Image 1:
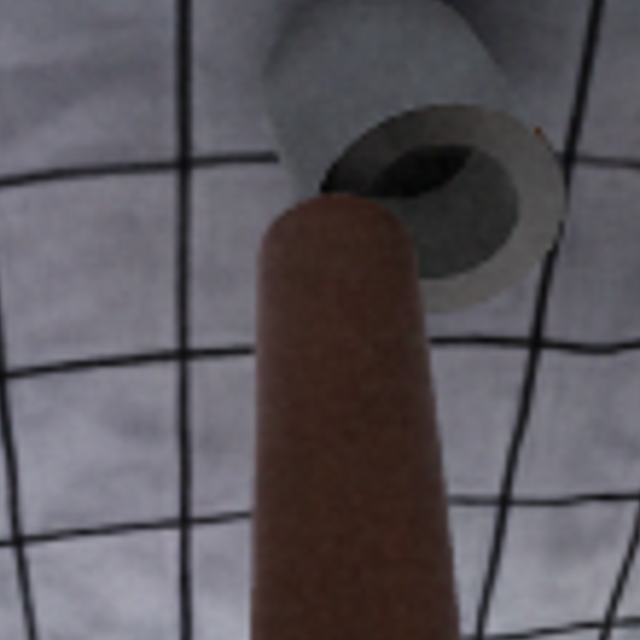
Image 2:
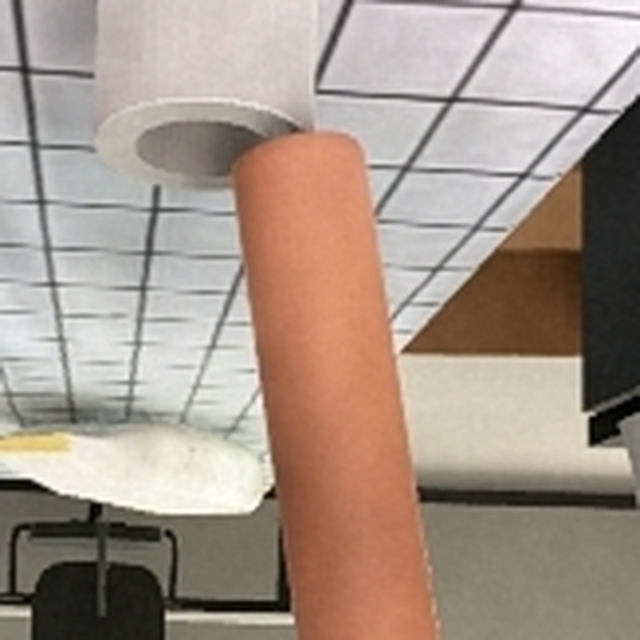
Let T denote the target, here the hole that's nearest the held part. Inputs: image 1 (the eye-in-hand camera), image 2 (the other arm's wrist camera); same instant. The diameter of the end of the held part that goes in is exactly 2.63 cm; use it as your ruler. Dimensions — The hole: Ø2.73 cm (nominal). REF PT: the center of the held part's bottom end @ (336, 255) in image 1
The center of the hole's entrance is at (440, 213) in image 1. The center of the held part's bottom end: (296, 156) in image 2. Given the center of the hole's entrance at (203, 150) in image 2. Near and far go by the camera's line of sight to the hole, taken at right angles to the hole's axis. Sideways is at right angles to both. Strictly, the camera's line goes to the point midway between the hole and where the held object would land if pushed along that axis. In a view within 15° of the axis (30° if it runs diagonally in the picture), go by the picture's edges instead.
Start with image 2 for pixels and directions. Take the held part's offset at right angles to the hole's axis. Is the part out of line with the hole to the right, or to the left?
right
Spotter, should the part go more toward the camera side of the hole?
No
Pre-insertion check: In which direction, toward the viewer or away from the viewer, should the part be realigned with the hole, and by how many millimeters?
Away from the viewer, 4.0 mm
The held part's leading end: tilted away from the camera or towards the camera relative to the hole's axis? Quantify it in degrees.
Towards, 1°
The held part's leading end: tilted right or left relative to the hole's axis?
Left
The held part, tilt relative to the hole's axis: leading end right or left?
Left
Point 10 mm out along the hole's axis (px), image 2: (201, 199)
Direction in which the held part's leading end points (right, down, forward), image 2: [-0.14, -0.99, 0.07]
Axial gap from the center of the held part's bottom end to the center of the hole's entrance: 2.7 mm
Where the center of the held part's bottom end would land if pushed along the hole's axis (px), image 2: (296, 142)
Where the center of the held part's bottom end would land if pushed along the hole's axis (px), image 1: (333, 247)
